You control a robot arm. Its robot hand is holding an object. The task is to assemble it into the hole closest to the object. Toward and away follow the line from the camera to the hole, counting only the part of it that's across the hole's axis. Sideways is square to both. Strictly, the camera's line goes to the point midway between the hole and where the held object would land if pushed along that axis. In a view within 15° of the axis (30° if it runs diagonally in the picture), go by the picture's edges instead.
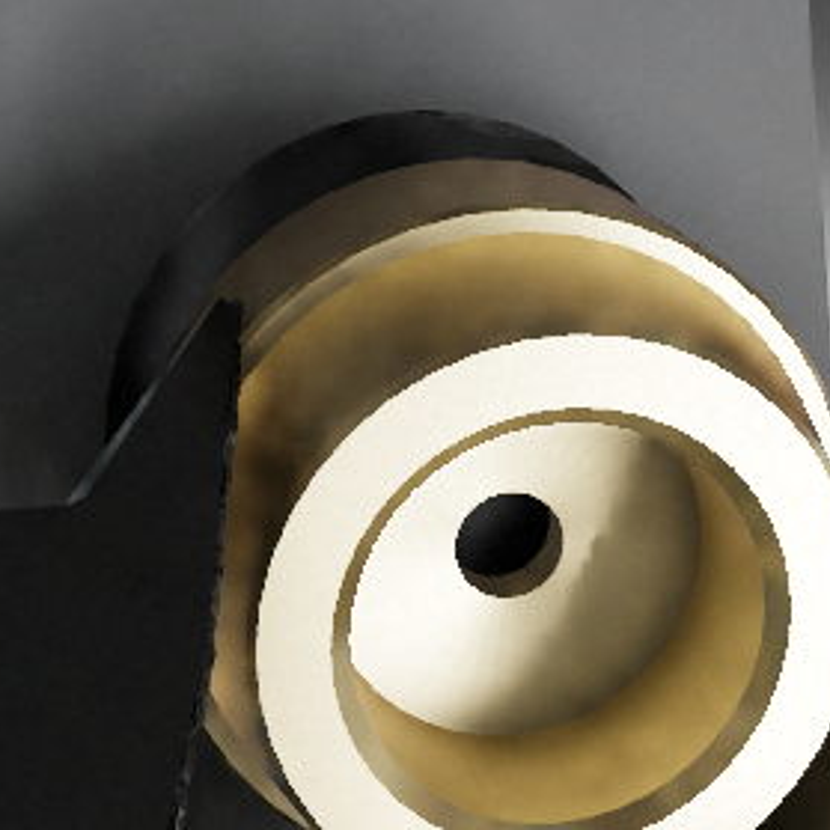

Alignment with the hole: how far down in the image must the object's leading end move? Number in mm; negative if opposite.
-1.1
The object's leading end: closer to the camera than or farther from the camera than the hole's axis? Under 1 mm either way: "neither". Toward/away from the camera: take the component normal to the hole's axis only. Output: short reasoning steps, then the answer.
Leading end at x=463, y=472, hole at x=424, y=428
Gap along the axis ≈ 5.4 mm
Pushed straight in, it lands at x=438, y=457
Its miss has a component of 27.2 px farther from the camera
Scale that way ≈ 14.42 px/mm
Offset = 27.2 / 14.42 = 1.9 mm
So: Farther
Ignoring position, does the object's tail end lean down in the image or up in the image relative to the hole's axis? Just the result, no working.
Down
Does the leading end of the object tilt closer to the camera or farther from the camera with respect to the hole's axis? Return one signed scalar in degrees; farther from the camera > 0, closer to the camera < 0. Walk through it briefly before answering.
Leading end at x=463, y=472
20 mm back along its center line: x=535, y=586
If it were straight, that would be at x=574, y=539
The difference has a component of 8.6 px closer to the camera
At about 16.96 px/mm, that's 8.6 / 16.96 = 0.5 mm
Its tail end leans asin(0.5 / 20) = 1° that way, so its leading end points farther from the camera
So: 1
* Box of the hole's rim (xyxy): [106, 111, 713, 738]
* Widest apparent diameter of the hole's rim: 637 px
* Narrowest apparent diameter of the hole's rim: 598 px
